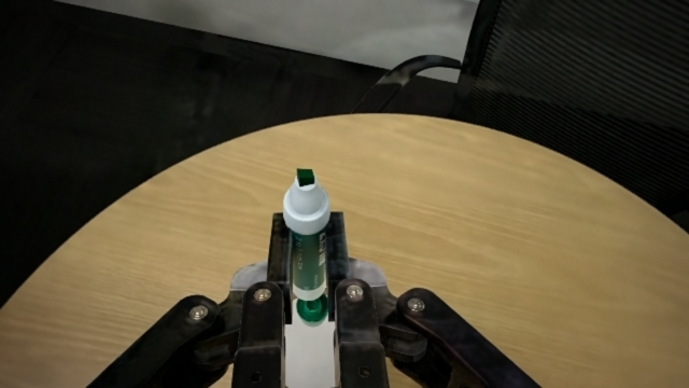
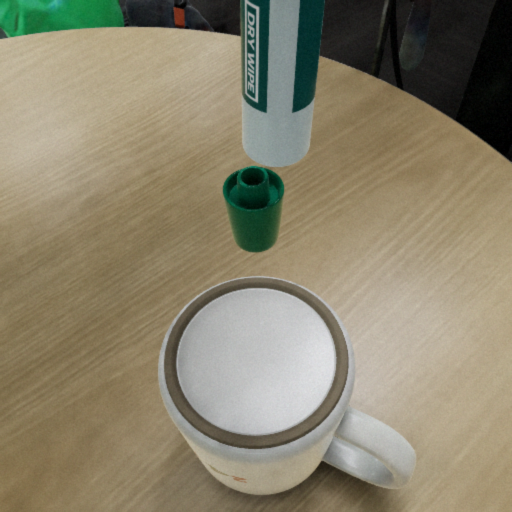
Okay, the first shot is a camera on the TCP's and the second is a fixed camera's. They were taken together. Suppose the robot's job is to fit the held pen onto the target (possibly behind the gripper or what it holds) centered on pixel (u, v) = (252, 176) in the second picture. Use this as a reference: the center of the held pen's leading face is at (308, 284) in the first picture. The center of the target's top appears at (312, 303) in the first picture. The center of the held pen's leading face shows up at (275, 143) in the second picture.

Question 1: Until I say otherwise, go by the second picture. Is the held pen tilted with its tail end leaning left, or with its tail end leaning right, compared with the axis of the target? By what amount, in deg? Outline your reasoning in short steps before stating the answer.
Leading end at (275, 143)
30 mm back along its center line: (280, 44)
If it were straight, that would be at (275, 42)
The difference has a component of 4.8 px right
At about 4.47 px/mm, that's 4.8 / 4.47 = 1.1 mm
Its tail end leans asin(1.1 / 30) = 2° that way, so its leading end points left
Final answer: right, 2°
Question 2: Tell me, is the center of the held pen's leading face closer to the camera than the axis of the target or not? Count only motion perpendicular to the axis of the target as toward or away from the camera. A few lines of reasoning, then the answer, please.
The second picture: leading end at (275, 143), target at (252, 176)
The first picture: leading end at (308, 284), target at (312, 303)
Let g be the gap along the axis, d the offset away from the second picture's camera, and s the offset to the right in the second picture
s ≈ 6.9 mm
In the second picture it looks 8.4 mm out along the axis: 0.7 g + 0.72 d - 0.02 s = 8.4
In the first picture it looks -2.1 mm across the axis (right is positive): -0.82 d - 0.57 s = -2.1
Solving: g = 14.5 mm, d = -2.2 mm
Final answer: yes
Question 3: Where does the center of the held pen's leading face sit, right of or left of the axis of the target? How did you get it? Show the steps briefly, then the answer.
Leading end at (275, 143), target at (252, 176)
Gap along the axis ≈ 14.4 mm
Pushed straight on, it lands at (276, 180)
Its miss has a component of 23.3 px right
Scale that way ≈ 3.39 px/mm
Offset = 23.3 / 3.39 = 6.9 mm
Final answer: right
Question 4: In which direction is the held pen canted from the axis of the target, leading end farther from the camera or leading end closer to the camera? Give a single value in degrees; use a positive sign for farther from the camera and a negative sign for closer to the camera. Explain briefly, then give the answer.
If it were straight, the held pen would be seen about 48° from end-on
It's seen about 46° from end-on
Its tail end leans 48 - 46 = 2° closer to the camera, so its leading end points farther from the camera
Final answer: +2
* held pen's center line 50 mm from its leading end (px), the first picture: (307, 248)
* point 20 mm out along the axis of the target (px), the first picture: (312, 294)
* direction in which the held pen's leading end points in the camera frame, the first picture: [-0.06, 0.49, 0.87]
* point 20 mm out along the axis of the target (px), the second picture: (249, 123)
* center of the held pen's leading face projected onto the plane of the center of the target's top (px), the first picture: (308, 291)
